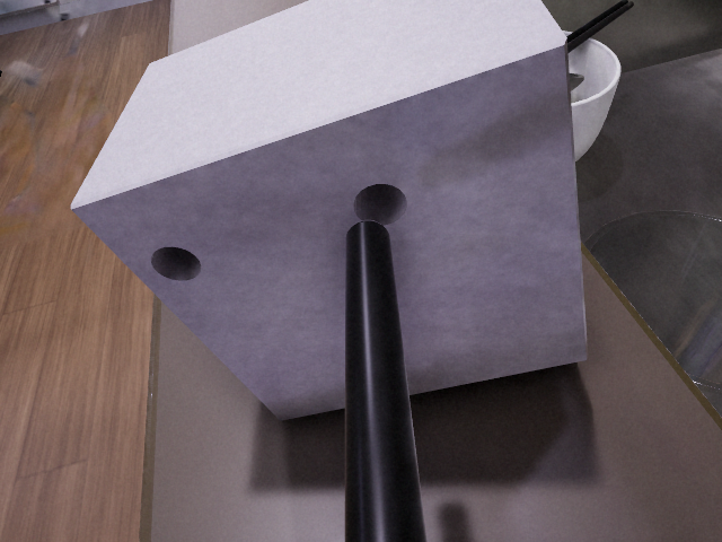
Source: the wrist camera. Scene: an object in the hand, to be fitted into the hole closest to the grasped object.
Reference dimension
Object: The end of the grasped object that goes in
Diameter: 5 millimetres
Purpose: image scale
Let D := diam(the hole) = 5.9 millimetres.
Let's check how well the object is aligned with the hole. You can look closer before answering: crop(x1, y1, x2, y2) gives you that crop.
crop(240, 130, 630, 520)
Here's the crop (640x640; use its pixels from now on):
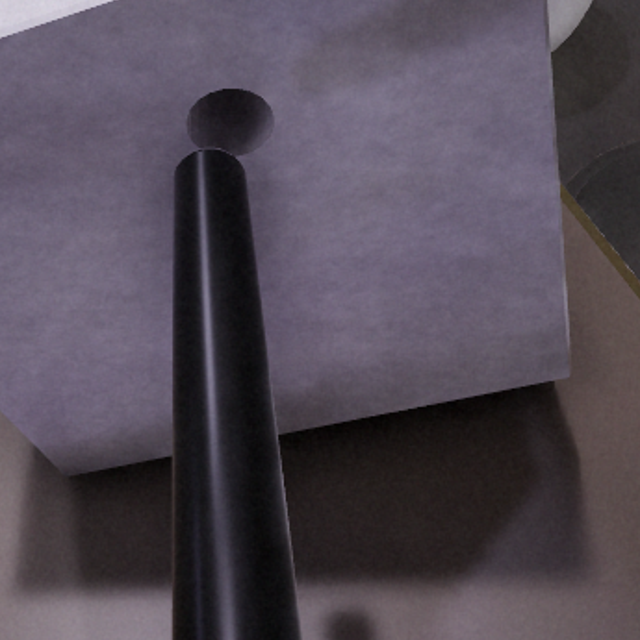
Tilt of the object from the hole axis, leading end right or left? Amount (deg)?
Left, 0.6 degrees
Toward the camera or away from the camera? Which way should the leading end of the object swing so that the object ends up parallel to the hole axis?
Toward
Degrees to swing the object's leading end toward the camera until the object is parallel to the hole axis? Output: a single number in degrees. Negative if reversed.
4.0
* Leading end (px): [208, 169]
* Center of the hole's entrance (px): [230, 124]
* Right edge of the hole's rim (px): [274, 121]
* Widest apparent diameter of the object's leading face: 72 px
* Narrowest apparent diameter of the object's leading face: 56 px
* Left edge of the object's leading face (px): [172, 171]
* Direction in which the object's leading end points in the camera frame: [-0.03, -0.68, 0.74]
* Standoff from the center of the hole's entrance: 4 mm
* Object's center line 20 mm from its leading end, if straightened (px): [221, 454]
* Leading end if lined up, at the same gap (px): [233, 168]
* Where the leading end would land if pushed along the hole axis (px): [206, 124]
